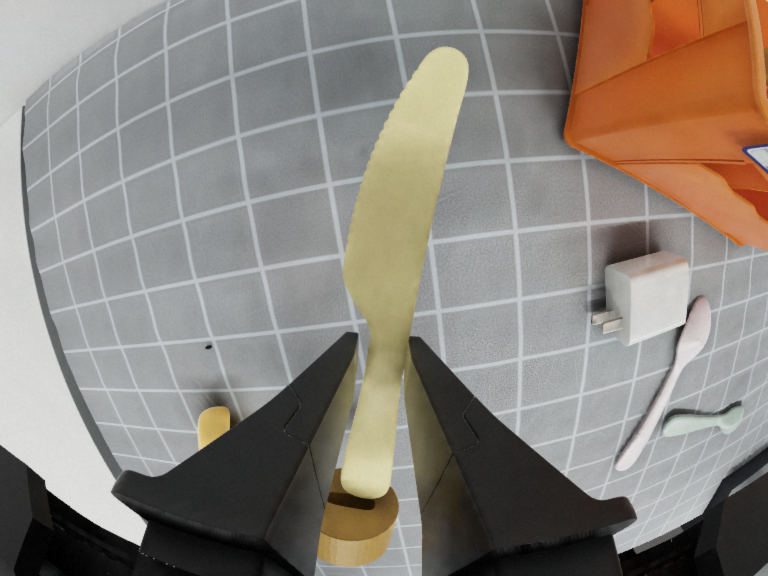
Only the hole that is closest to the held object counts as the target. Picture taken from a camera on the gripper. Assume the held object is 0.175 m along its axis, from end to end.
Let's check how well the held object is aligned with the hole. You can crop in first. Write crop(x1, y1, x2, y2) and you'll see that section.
crop(240, 310, 440, 510)
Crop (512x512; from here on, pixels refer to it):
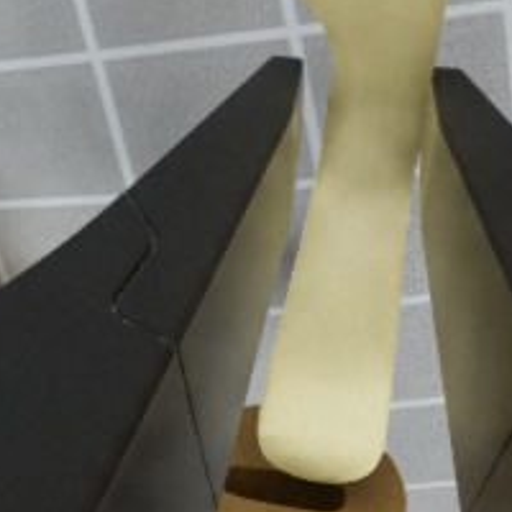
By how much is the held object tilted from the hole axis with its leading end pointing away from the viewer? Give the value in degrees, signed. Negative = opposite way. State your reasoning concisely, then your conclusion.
If it were straight, the held object would be seen about 39° from end-on
It's seen about 31° from end-on
Its tail end leans 39 - 31 = 8° toward the viewer, so its leading end points away from the viewer
Answer: 8
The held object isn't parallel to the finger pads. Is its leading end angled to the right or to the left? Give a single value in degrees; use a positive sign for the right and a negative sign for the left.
-3
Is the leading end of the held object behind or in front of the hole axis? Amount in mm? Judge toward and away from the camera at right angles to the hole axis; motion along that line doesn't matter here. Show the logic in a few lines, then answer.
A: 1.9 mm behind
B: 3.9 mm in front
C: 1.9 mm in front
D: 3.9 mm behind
Leading end at x=314, y=476, hole at x=282, y=488
Gap along the axis ≈ 2.7 mm
Pushed straight in, it lands at x=313, y=484
Its miss has a component of 7.6 px away from the viewer
Scale that way ≈ 3.95 px/mm
Offset = 7.6 / 3.95 = 1.9 mm
Answer: A
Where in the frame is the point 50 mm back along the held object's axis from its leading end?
x=340, y=305
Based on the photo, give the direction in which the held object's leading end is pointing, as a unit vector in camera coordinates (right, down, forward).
[-0.12, 0.91, 0.40]
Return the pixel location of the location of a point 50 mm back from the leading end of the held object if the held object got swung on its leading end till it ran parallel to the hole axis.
x=342, y=274
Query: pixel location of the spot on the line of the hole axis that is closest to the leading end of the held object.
x=283, y=480
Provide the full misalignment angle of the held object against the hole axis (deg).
8°
